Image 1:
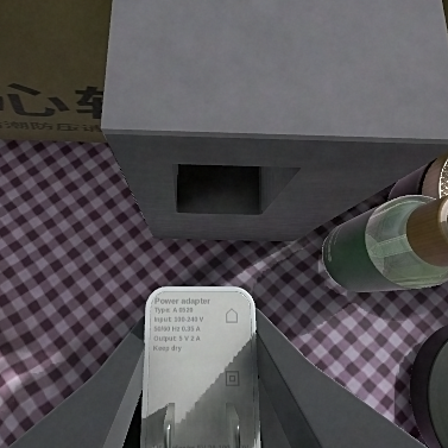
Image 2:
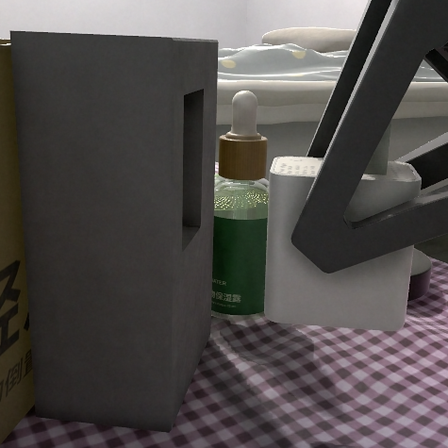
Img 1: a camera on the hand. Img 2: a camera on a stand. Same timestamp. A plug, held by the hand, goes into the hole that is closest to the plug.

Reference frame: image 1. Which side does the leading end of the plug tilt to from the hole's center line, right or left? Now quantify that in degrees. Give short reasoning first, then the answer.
Leading end at [199, 290]
30 mm back along its center line: [199, 404]
If it were straight, that would be at [197, 403]
The difference has a component of 2.1 px right
At about 3.67 px/mm, that's 2.1 / 3.67 = 0.6 mm
Its rear end leans asin(0.6 / 30) = 1° that way, so its leading end points left
So: 1 degree left

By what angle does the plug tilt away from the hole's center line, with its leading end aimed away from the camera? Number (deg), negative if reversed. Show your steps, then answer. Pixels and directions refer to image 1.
Leading end at [199, 290]
30 mm back along its center line: [199, 404]
If it were straight, that would be at [197, 403]
The difference has a component of 0.3 px towards the camera
At about 0.92 px/mm, that's 0.3 / 0.92 = 0.3 mm
Its rear end leans asin(0.3 / 30) = 1° that way, so its leading end points away from the camera
So: +1

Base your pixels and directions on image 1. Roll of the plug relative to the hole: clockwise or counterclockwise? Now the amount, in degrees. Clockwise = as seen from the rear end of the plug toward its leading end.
1 degree counterclockwise

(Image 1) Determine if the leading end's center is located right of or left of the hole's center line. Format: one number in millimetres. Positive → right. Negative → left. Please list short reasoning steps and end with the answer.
Leading end at [199, 290], hole at [226, 195]
Gap along the axis ≈ 24.3 mm
Pushed straight in, it lands at [200, 210]
Its miss has a component of 25.3 px left
Scale that way ≈ 3.48 px/mm
Offset = 25.3 / 3.48 = 7.3 mm
So: -7.3

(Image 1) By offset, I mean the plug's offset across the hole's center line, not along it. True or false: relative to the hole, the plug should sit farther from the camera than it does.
False

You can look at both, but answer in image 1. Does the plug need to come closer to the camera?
Yes.
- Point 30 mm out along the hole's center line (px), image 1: [226, 312]
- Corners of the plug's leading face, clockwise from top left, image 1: [152, 286], [248, 286], [231, 293], [165, 293]
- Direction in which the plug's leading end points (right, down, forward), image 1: [0.00, -0.96, 0.28]
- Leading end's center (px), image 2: [268, 236]
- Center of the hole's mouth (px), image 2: [193, 168]
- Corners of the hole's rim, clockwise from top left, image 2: [183, 95], [203, 88], [200, 226], [181, 253]
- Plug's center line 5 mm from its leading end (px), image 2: [285, 237]
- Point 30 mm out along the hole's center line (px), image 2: [293, 174]
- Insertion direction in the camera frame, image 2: [-0.99, -0.08, 0.11]
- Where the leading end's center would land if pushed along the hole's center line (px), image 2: [187, 230]

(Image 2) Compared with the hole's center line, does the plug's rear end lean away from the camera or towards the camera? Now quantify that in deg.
1 degree away

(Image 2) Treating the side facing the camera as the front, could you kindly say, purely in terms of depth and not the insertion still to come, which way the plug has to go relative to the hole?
Toward the back

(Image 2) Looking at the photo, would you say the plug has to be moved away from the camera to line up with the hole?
Yes
